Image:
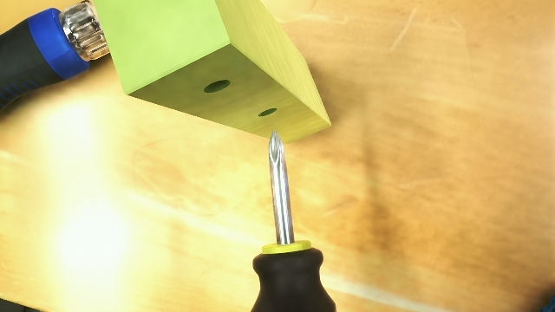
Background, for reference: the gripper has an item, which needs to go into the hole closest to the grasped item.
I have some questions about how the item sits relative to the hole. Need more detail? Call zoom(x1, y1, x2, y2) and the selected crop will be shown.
zoom(200, 80, 350, 230)
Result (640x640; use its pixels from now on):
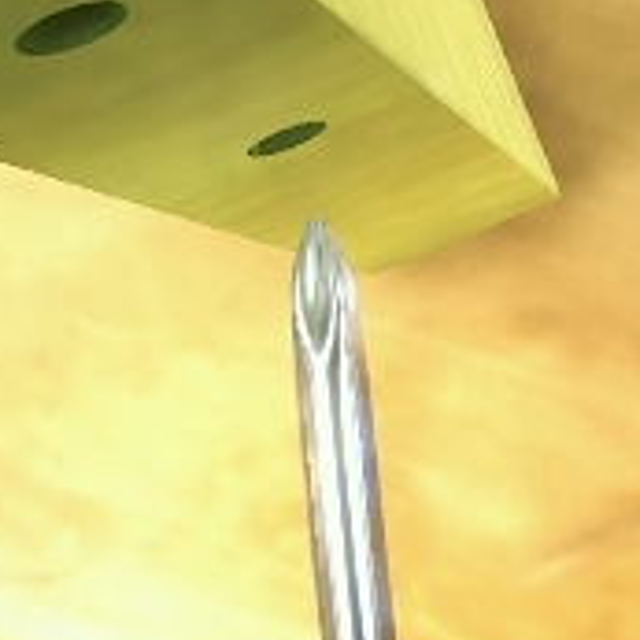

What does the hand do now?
Swing the item's tail end 15.2 degrees to the right, pivoting on its leading end. Move the item 4 mm toward the viewer. Then push it straight in.

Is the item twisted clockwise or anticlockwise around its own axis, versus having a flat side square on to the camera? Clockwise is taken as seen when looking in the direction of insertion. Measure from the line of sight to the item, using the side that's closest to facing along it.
Anticlockwise

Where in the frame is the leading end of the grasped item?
(316, 220)

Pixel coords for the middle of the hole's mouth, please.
(286, 139)

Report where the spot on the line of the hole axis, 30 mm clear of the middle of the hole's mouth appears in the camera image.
(421, 488)

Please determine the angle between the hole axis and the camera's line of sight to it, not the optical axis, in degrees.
75.9

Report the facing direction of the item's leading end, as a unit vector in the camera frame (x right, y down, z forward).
[-0.10, -0.99, 0.14]

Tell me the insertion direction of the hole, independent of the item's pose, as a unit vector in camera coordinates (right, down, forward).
[-0.35, -0.92, 0.14]

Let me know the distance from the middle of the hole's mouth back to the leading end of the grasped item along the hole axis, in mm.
6

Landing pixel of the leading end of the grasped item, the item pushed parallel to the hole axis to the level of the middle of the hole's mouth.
(290, 152)

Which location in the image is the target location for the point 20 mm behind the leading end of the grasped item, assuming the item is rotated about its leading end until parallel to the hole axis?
(404, 446)
